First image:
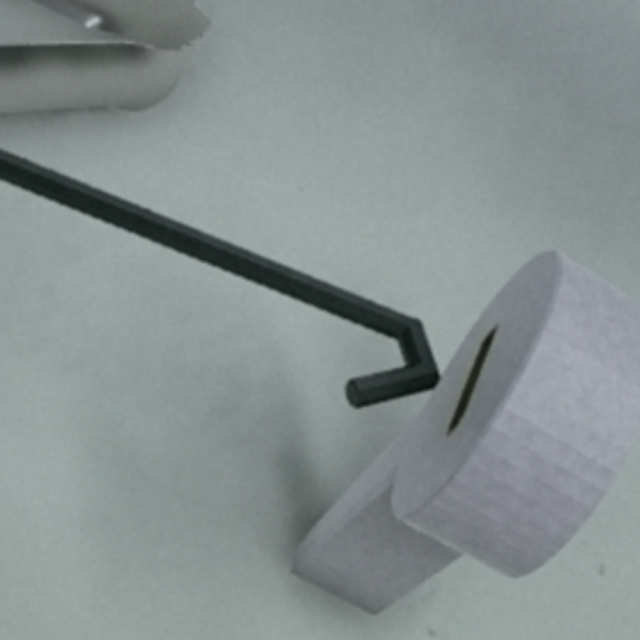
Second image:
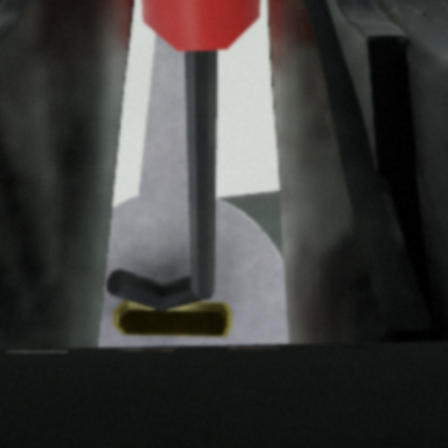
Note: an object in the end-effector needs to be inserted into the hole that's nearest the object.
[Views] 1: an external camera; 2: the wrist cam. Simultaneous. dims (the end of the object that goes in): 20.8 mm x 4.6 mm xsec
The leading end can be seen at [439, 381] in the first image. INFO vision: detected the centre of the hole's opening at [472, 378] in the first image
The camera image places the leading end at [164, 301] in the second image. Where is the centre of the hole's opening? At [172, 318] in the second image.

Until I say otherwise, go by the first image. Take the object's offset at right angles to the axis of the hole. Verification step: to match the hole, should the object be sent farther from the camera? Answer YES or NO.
NO
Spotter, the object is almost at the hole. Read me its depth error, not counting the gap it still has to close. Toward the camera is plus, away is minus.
-1 mm
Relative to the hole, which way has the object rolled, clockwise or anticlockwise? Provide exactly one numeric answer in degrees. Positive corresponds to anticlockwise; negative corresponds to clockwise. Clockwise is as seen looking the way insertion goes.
3
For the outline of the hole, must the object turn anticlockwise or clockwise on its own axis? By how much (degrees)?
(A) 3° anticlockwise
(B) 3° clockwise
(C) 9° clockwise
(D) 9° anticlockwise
B
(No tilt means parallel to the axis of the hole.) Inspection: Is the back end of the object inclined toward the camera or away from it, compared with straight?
The back end is inclined 6° away from the camera.
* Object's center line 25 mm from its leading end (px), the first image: [295, 323]
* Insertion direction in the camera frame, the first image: [0.81, 0.52, 0.28]
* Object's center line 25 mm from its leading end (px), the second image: [160, 255]
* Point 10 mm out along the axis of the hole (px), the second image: [173, 311]
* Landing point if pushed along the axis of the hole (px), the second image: [163, 304]
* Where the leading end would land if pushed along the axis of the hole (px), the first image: [462, 394]
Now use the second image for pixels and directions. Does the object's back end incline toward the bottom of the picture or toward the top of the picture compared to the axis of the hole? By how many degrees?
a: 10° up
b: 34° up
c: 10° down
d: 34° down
a
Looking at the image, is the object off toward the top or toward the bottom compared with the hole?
It's off toward the top of the image.
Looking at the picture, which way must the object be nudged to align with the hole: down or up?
Down
